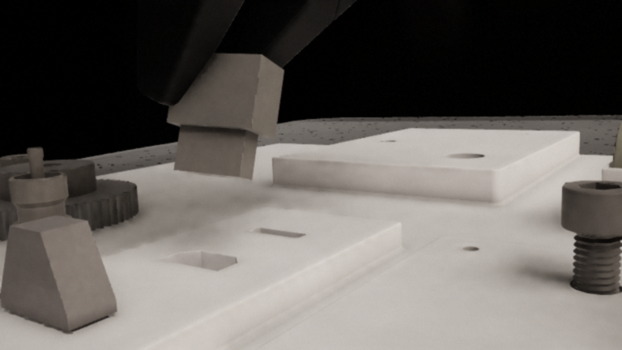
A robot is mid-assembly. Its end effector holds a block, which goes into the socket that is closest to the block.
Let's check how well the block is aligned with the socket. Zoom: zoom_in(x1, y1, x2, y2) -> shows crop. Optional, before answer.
zoom_in(70, 10, 400, 340)
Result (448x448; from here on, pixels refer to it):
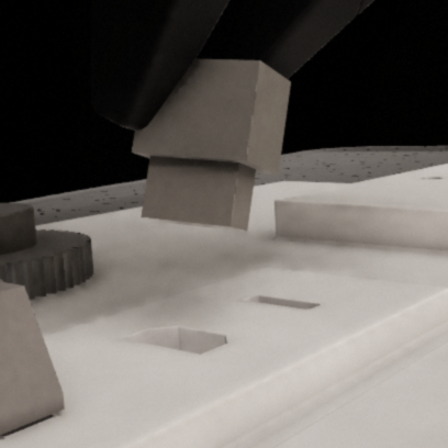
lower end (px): x=197, y=224
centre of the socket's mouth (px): x=178, y=337
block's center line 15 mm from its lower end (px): x=210, y=134
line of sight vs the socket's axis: 73.6°
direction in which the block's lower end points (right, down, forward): [-0.13, 0.99, -0.07]
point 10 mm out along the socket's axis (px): x=174, y=281
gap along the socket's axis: 20.1 mm
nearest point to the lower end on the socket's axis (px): x=170, y=222
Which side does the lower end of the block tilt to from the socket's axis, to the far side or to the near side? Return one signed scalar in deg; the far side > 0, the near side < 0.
-11.5
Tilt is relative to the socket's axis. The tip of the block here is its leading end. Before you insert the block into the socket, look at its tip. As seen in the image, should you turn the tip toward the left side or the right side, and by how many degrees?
The right side, 11.8 degrees
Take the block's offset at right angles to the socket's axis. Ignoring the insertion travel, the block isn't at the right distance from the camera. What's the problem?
It's too close to the camera.
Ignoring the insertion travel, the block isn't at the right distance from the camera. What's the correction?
Move it farther from the camera.
